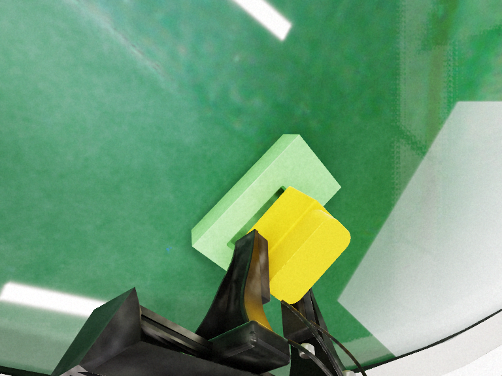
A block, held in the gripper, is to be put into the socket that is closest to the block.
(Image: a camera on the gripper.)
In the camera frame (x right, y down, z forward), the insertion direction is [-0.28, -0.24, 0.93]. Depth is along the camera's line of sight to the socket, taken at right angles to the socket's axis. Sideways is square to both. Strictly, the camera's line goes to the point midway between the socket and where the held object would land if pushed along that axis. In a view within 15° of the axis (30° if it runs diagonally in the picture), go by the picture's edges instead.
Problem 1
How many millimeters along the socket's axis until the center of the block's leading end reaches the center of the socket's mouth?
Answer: 7 mm
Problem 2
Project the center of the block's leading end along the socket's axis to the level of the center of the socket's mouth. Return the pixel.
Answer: [273, 222]
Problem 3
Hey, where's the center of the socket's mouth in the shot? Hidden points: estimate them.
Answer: [268, 227]
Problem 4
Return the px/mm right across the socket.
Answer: 1.2
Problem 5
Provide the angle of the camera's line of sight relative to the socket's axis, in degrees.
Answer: 32°
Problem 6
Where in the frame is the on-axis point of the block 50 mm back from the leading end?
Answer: [307, 258]
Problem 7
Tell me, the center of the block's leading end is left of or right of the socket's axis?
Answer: right
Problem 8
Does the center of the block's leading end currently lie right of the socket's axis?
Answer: yes
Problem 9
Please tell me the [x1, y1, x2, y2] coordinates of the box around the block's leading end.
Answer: [237, 185, 312, 263]
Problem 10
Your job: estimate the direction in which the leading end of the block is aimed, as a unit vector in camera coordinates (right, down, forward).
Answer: [-0.27, -0.25, 0.93]
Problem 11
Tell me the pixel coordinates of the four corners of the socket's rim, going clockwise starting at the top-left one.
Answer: [282, 184], [307, 211], [254, 267], [225, 244]
